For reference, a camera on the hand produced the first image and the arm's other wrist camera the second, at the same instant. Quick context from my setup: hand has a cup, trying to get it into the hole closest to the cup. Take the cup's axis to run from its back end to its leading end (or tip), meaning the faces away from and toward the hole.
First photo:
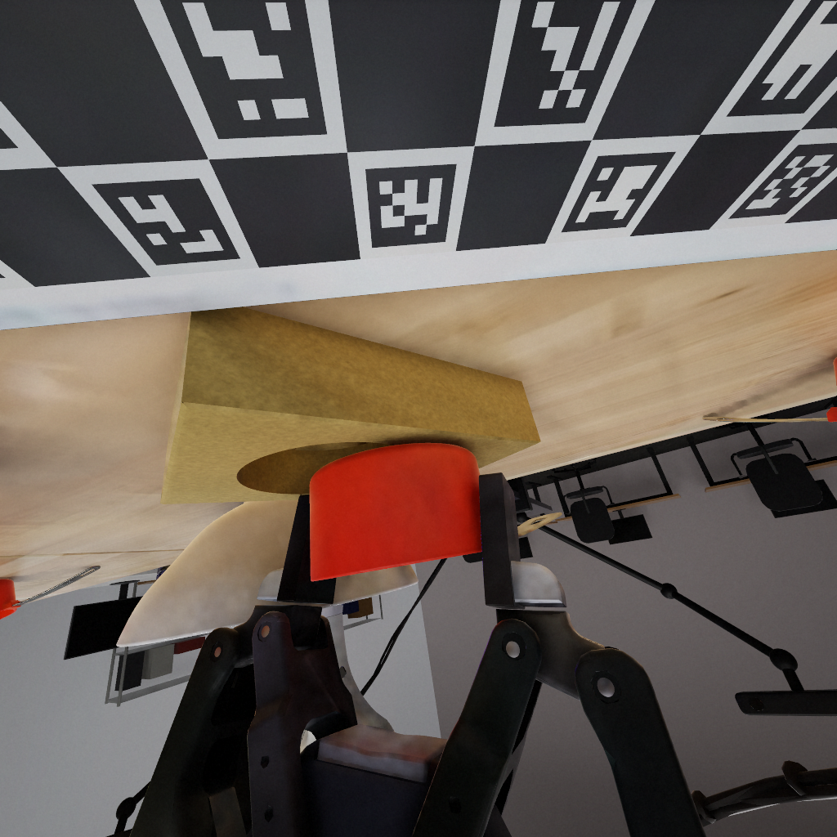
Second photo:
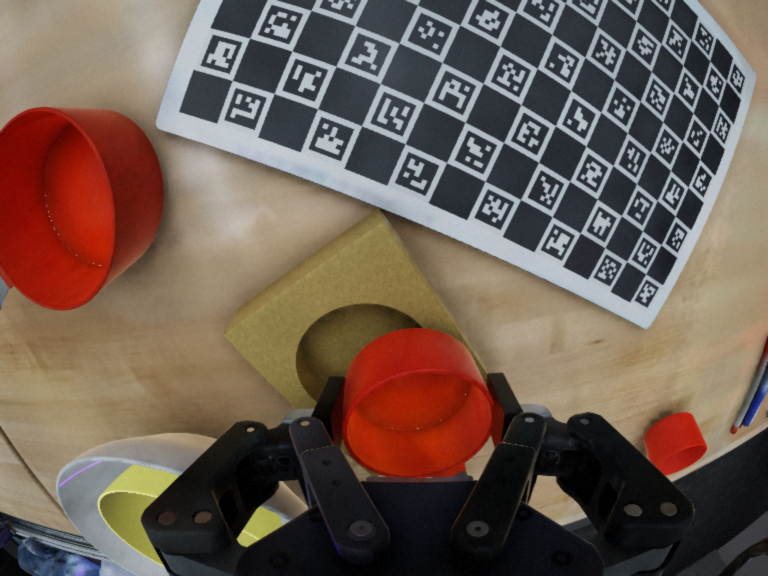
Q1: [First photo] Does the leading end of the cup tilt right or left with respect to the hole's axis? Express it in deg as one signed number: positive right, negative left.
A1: 0
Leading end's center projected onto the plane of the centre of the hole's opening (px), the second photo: (410, 379)
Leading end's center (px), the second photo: (410, 382)
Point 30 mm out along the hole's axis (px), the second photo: (367, 409)
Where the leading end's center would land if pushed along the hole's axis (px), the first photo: (393, 463)
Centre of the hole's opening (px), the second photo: (365, 366)
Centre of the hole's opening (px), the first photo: (332, 472)
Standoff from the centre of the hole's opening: 2.0 mm
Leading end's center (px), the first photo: (394, 468)
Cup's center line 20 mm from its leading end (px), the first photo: (401, 523)
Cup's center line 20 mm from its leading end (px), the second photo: (416, 410)
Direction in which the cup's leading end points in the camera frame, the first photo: [-0.16, -0.91, 0.38]
